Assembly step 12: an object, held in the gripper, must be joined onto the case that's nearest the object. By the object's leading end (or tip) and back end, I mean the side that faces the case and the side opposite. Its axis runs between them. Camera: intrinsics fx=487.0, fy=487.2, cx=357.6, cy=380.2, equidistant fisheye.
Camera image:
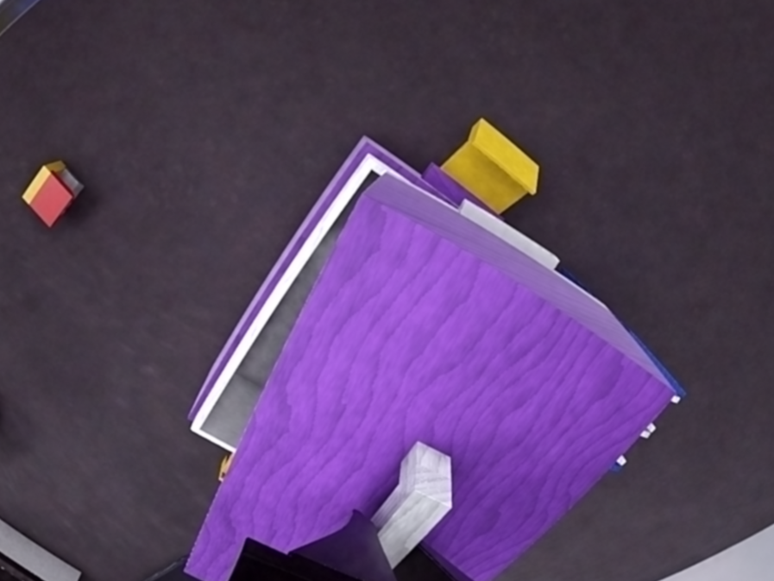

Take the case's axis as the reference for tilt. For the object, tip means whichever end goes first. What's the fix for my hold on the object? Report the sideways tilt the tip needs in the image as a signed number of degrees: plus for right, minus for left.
-8°
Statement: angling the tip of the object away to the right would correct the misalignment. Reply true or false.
false
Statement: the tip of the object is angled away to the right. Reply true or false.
true
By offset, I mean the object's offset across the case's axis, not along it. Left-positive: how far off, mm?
-21 mm
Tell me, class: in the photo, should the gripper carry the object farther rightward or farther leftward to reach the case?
It should carry it farther leftward.
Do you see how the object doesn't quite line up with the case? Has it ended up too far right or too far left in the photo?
It's ended up too far right.
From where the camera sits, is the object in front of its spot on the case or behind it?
behind
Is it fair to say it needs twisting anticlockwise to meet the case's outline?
No
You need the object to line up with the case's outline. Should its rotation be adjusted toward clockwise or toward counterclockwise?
It should be adjusted toward clockwise.
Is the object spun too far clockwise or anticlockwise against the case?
anticlockwise
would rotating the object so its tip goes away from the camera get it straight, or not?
no
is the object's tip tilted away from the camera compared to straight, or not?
yes
